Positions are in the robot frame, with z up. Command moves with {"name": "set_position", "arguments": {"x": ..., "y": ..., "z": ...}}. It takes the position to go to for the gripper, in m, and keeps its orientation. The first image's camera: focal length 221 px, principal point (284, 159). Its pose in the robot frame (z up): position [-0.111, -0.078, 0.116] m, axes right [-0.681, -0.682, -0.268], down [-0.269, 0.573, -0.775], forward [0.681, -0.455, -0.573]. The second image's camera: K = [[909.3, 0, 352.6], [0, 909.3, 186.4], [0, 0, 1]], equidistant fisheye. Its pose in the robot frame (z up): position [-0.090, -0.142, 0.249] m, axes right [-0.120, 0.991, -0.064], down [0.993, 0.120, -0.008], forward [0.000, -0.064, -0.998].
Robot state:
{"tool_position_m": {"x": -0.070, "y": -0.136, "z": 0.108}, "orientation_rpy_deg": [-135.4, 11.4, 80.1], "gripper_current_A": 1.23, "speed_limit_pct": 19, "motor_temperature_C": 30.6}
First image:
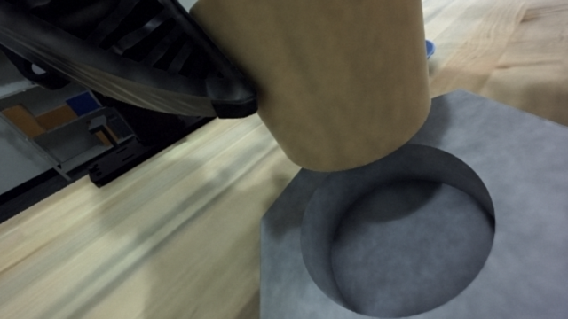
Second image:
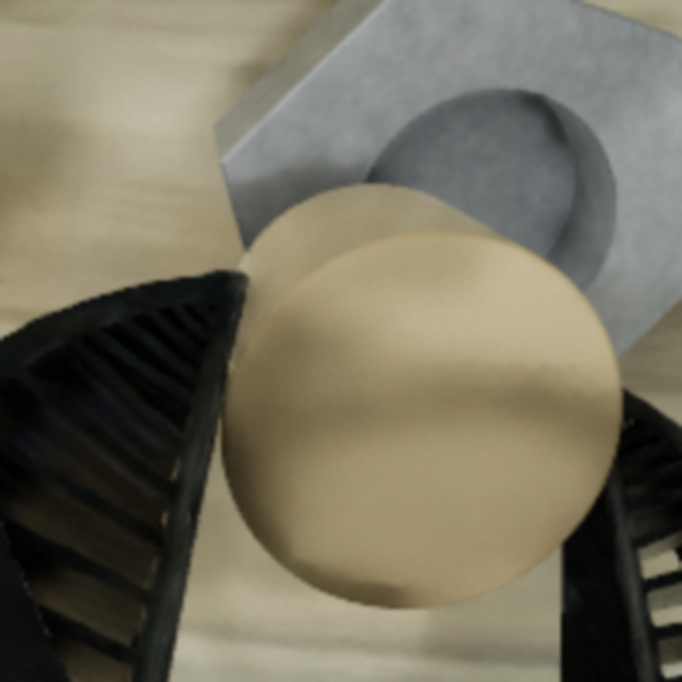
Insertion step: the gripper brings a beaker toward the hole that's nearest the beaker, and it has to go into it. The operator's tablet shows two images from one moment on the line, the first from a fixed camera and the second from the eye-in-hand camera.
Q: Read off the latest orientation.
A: [-135.4, 11.4, 80.1]
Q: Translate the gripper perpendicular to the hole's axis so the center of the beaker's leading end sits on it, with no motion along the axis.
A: {"name": "set_position", "arguments": {"x": -0.087, "y": -0.108, "z": 0.105}}
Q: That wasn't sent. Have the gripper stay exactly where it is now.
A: {"name": "set_position", "arguments": {"x": -0.070, "y": -0.136, "z": 0.108}}
